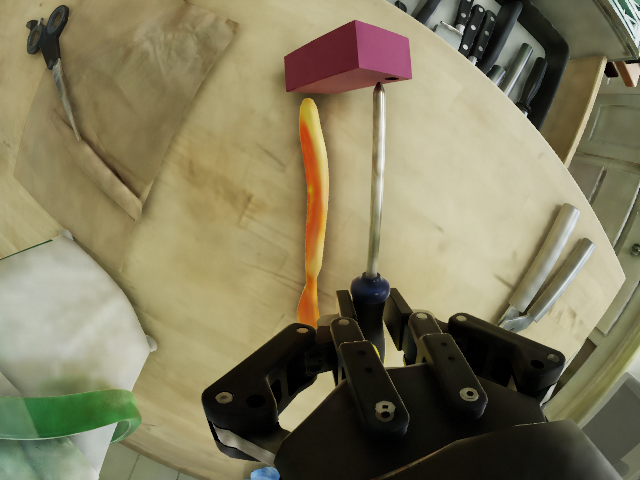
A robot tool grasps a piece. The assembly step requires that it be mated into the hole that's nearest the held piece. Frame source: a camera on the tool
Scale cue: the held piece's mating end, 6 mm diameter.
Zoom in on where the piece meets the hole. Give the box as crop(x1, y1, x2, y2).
crop(320, 40, 420, 140)
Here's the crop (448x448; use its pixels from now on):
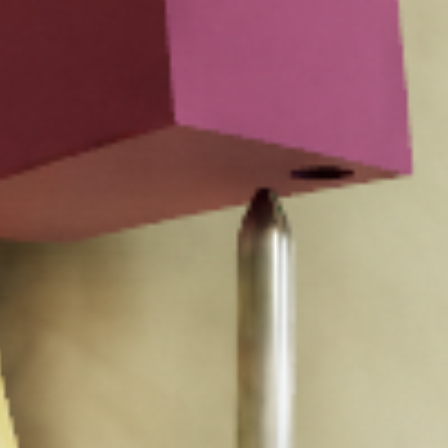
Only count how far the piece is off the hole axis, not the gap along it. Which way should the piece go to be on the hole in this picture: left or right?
right
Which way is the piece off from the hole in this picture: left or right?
left
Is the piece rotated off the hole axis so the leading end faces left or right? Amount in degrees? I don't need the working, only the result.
3 deg right
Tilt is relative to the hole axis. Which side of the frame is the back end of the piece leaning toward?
Left
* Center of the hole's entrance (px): (321, 173)
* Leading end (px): (265, 189)
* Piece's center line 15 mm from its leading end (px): (265, 326)
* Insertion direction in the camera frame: [-0.06, -0.94, -0.34]
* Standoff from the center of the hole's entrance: 1.6 mm
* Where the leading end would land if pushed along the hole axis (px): (264, 174)
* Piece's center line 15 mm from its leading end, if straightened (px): (273, 326)
